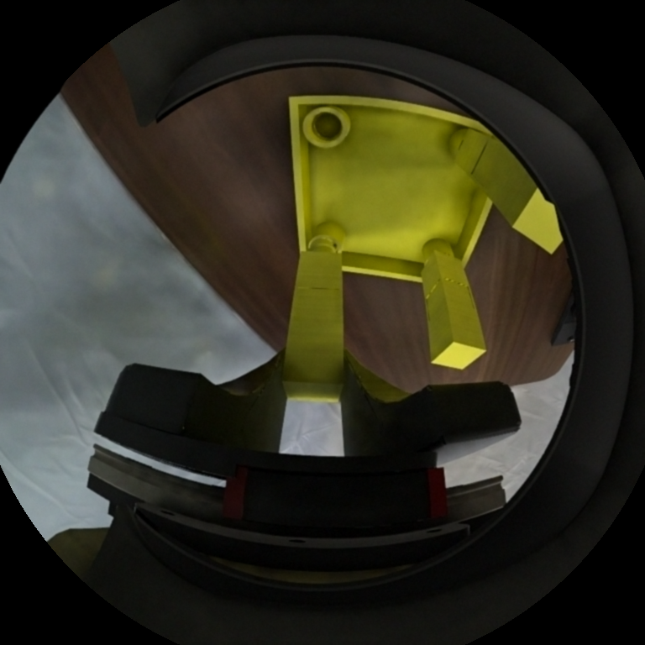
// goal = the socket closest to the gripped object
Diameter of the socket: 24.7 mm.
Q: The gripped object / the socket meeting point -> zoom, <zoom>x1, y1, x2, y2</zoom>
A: <zoom>230, 190, 380, 340</zoom>
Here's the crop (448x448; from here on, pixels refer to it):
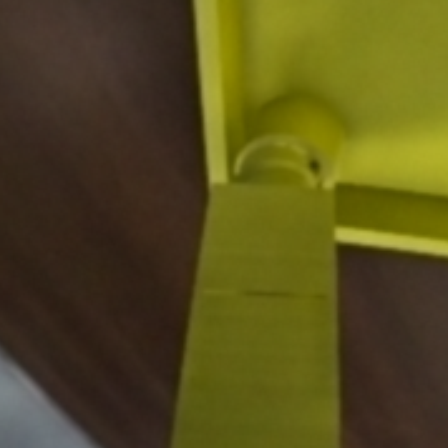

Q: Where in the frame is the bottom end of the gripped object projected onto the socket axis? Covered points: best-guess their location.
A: (273, 214)

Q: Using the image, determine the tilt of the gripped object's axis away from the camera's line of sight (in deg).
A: 37

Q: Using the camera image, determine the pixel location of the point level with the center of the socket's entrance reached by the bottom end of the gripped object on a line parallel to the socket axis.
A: (286, 135)

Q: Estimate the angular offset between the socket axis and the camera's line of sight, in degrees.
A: 37

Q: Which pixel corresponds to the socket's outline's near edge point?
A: (294, 145)

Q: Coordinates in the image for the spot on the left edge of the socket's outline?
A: (246, 164)

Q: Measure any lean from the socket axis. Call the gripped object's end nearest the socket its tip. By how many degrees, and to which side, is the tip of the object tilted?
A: 8° to the left

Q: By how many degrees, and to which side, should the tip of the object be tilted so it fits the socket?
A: 8° to the right

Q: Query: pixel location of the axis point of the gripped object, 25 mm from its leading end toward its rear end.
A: (270, 229)

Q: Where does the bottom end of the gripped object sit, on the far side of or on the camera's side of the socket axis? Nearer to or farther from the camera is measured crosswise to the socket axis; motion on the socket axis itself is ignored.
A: Camera's side

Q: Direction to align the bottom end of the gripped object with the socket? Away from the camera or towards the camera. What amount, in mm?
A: 15 mm away

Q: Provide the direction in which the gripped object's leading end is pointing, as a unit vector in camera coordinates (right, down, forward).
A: [0.04, -0.81, 0.58]

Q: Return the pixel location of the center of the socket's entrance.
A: (284, 176)
